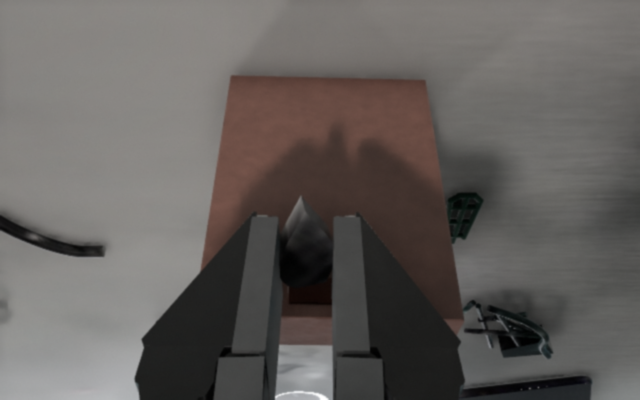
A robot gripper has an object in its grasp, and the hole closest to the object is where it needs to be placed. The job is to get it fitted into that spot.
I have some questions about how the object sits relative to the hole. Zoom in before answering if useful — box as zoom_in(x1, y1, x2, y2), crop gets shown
zoom_in(220, 180, 390, 350)
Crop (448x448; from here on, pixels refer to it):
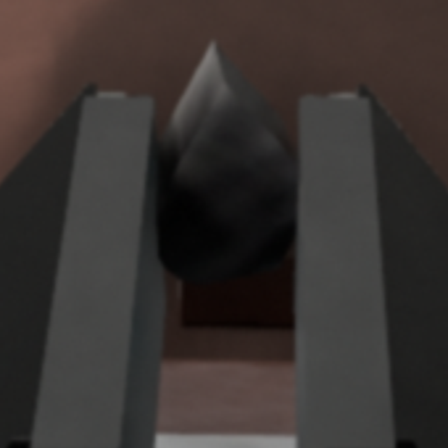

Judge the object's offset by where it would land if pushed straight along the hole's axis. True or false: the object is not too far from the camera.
True

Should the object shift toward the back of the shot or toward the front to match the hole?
Toward the back

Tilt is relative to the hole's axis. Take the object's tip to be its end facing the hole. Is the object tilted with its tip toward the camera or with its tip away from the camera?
It's tilted 12.4° with its tip toward the camera.

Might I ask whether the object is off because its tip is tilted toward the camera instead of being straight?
Yes

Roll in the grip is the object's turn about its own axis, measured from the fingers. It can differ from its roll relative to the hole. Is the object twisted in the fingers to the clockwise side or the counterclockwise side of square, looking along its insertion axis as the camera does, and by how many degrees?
the counterclockwise side, 11.2 degrees

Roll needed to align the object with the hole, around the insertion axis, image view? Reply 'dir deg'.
cw 10.8
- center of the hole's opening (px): (259, 292)
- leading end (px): (224, 260)
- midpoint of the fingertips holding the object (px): (228, 215)
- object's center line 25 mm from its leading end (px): (227, 61)
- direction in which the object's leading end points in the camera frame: [-0.03, 0.76, 0.65]
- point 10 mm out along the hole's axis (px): (261, 243)
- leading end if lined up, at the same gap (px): (262, 233)
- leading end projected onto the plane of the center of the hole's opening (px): (223, 318)
